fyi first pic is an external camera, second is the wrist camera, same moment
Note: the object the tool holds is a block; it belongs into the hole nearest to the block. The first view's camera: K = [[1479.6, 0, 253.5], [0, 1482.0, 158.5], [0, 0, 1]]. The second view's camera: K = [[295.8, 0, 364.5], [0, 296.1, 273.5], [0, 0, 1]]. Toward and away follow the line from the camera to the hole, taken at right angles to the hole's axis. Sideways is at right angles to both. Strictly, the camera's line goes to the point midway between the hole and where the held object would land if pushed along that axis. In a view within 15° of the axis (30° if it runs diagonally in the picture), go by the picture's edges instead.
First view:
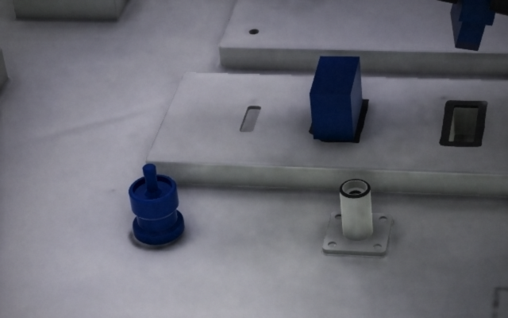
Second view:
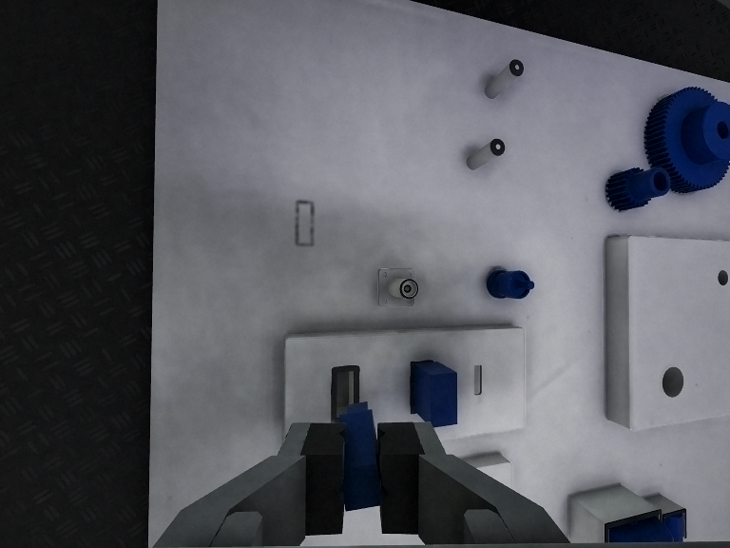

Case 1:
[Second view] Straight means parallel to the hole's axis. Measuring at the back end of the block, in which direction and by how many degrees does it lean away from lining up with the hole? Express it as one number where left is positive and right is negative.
+13°
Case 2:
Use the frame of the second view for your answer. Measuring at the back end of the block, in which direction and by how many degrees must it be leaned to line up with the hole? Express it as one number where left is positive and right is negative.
-13°
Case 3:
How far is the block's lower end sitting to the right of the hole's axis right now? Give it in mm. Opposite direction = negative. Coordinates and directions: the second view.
-0.4
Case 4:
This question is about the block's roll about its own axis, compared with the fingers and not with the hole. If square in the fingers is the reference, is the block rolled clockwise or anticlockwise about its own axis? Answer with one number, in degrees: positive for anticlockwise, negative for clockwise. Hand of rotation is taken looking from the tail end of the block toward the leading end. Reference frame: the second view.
10
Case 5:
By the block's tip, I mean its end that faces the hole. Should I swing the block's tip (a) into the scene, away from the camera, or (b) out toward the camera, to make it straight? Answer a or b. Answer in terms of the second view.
b
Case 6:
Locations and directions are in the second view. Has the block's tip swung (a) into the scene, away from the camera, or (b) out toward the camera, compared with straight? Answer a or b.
a
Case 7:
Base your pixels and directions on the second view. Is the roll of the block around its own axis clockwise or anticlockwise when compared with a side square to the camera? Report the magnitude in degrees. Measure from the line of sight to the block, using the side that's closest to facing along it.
anticlockwise, 10°
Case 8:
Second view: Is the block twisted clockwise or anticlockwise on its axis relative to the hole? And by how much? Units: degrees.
anticlockwise, 10°
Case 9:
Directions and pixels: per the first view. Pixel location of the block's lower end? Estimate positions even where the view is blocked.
(463,31)
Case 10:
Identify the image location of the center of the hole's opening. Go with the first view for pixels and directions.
(463,123)
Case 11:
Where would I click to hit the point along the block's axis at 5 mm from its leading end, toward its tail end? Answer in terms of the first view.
(468,16)
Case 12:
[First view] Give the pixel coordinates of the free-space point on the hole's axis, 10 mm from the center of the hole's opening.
(463,94)
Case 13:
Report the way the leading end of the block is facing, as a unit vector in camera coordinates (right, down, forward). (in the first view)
[-0.15, 0.78, 0.61]
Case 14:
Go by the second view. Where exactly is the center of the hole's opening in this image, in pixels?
(345,394)
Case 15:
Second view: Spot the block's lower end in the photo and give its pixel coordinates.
(362,431)
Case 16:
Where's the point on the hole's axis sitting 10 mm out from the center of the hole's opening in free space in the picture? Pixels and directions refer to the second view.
(350,404)
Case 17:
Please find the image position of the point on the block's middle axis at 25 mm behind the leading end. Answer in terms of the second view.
(361,484)
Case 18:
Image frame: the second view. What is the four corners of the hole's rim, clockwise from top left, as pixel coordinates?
(336,372), (354,370), (354,416), (336,418)
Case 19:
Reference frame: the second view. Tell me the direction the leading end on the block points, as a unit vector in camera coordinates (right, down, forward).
[0.00, 0.03, 1.00]
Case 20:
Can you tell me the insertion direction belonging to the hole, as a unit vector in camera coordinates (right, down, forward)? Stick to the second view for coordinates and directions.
[-0.25, 0.01, 0.97]
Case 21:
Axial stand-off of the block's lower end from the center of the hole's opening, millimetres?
31.2 mm
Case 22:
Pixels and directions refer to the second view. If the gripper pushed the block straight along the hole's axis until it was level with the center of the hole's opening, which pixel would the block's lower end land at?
(344,394)
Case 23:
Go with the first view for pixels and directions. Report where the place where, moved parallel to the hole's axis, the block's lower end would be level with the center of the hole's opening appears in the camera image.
(465,123)
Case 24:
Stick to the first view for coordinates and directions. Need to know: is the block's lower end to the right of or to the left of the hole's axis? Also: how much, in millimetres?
right, 0.5 mm
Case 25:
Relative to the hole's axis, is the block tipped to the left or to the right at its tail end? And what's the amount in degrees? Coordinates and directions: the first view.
right, 14°
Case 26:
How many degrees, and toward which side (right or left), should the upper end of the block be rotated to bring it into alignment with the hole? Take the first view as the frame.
14° to the left
